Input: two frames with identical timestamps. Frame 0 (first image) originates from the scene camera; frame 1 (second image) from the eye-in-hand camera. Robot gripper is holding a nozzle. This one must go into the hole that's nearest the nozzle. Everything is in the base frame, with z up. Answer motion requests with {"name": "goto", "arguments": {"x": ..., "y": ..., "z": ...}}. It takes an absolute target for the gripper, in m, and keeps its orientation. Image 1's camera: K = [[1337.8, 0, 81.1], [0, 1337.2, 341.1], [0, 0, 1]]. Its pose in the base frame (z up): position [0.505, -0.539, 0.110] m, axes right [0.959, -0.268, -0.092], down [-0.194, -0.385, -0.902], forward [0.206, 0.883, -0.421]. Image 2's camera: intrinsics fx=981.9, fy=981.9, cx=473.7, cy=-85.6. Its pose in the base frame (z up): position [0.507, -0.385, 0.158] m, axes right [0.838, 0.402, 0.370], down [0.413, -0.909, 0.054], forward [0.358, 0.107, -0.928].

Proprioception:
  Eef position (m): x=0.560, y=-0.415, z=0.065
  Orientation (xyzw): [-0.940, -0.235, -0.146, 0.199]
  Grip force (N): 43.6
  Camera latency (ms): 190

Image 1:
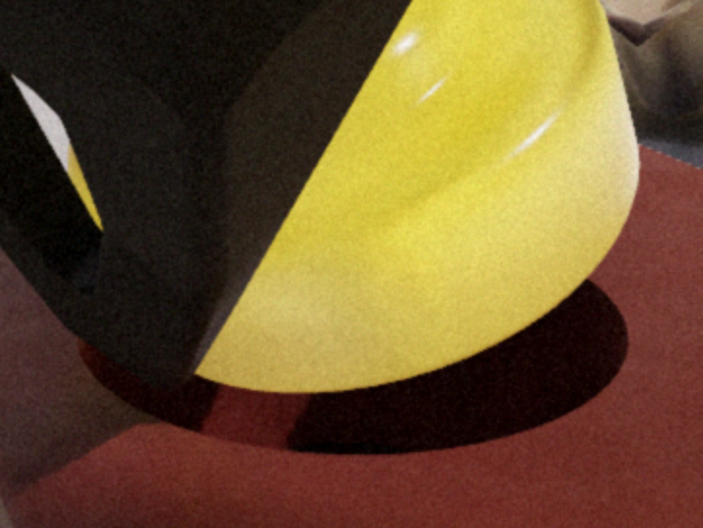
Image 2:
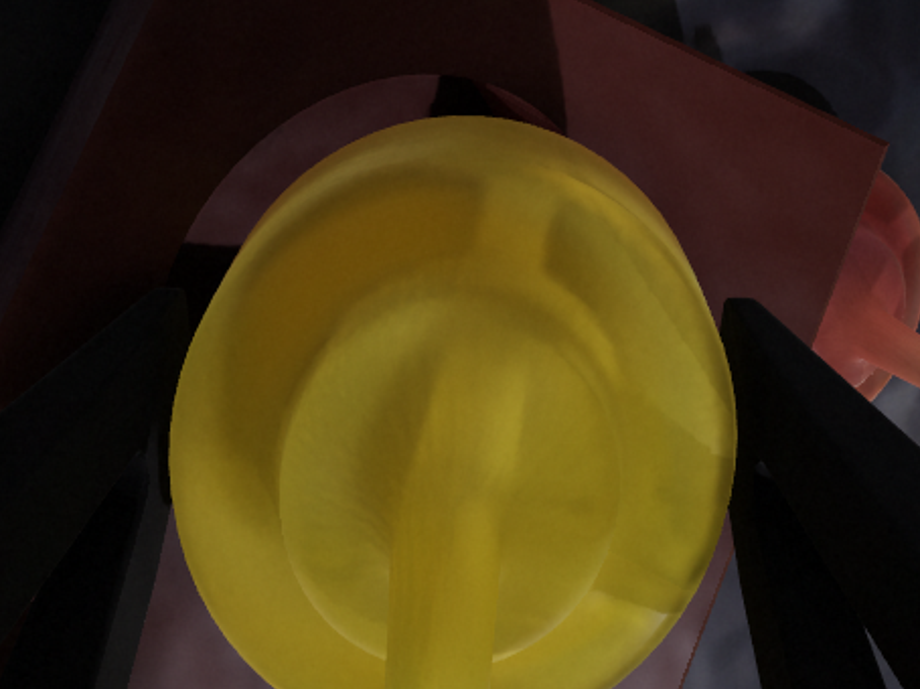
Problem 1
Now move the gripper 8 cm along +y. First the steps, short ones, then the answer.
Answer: Now at x=0.560, y=-0.415, z=0.065
Move by x=0.000, y=0.080, z=0.000
x: 0.560 + 0.000 = 0.560
y: -0.415 + 0.080 = -0.335
z: 0.065 + 0.000 = 0.065
Answer: {"name": "goto", "arguments": {"x": 0.560, "y": -0.335, "z": 0.065}}
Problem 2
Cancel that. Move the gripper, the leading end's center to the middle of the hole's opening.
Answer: {"name": "goto", "arguments": {"x": 0.558, "y": -0.415, "z": 0.053}}
